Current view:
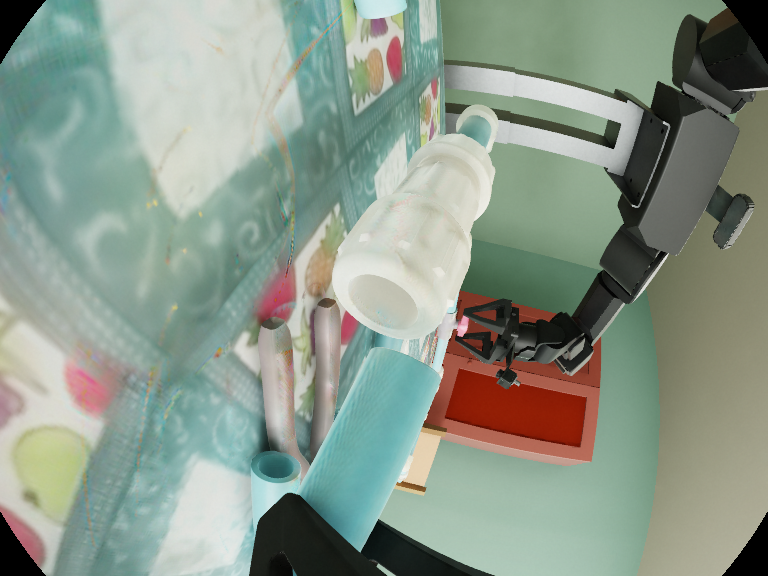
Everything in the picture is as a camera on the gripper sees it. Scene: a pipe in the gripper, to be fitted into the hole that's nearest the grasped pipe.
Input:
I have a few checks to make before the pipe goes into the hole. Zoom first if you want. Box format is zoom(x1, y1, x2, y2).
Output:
zoom(290, 160, 600, 470)
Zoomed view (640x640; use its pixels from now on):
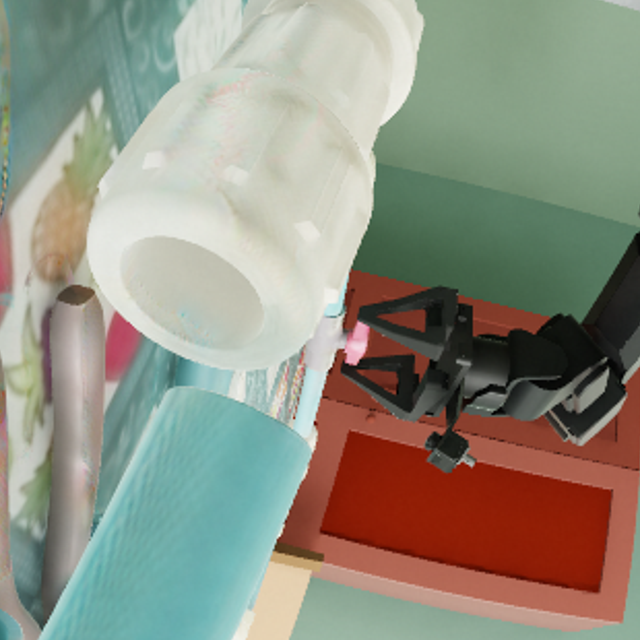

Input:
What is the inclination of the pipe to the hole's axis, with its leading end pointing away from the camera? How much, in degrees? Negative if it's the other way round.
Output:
-10

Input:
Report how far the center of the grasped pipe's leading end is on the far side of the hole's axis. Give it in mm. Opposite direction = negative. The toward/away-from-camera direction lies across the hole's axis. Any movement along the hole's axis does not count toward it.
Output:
+3

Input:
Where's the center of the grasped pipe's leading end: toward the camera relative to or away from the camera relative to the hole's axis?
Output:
away
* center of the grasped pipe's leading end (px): (241, 418)
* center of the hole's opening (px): (189, 298)
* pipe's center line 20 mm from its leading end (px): (176, 556)
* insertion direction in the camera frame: [0.41, -0.69, 0.60]
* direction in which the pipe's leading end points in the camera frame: [0.42, -0.79, 0.45]
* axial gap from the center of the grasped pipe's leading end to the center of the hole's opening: 12 mm
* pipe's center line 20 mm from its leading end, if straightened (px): (178, 552)
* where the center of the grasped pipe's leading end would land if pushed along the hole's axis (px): (271, 351)
